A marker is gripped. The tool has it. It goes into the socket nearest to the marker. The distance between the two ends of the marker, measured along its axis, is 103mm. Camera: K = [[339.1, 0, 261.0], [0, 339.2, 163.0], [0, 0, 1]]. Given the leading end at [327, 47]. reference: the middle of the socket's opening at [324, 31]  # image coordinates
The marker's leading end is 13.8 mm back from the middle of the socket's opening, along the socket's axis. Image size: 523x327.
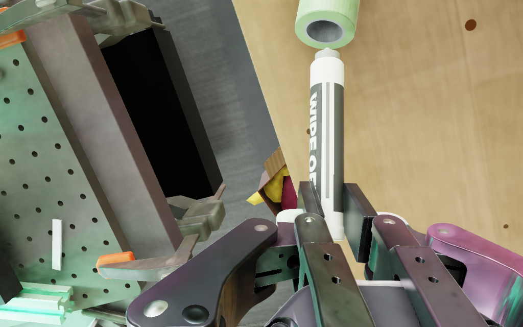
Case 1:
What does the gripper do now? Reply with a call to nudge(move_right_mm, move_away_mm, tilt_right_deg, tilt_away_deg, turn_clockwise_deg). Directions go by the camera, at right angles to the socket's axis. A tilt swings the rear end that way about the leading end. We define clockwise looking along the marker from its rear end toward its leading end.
nudge(-3.0, 5.4, -8, -5, 0)
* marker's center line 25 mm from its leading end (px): [326, 91]
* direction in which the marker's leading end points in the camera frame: [0.04, -0.98, 0.18]
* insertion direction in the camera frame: [0.19, -0.95, 0.24]
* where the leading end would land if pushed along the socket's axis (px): [330, 26]
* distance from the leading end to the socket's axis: 6.2 mm
